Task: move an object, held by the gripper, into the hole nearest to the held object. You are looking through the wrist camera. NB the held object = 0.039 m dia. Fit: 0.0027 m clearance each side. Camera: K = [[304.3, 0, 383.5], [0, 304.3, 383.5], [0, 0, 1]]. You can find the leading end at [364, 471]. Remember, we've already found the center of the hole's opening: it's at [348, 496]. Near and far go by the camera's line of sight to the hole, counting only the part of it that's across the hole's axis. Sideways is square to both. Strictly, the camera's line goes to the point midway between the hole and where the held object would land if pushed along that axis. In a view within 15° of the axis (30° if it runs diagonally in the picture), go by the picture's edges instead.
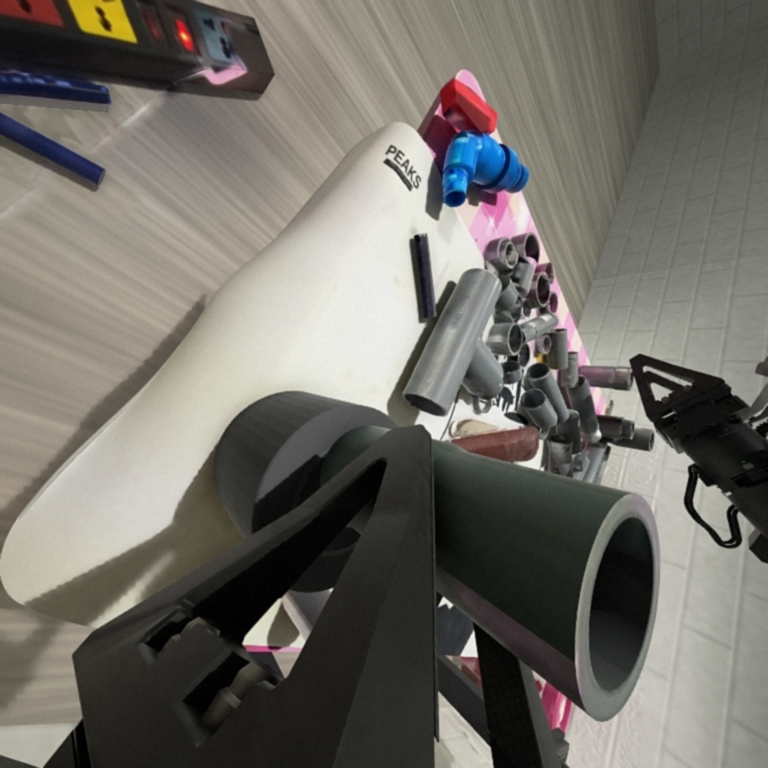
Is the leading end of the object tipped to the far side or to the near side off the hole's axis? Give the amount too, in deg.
Far side, 9°
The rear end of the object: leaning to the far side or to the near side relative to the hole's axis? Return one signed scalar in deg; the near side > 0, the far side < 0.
9
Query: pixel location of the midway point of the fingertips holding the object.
[444, 475]
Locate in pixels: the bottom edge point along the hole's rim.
[318, 550]
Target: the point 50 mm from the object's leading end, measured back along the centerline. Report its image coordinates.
[455, 515]
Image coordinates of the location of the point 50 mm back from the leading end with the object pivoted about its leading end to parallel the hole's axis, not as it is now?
[469, 524]
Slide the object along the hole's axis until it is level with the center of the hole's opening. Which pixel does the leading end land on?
[360, 469]
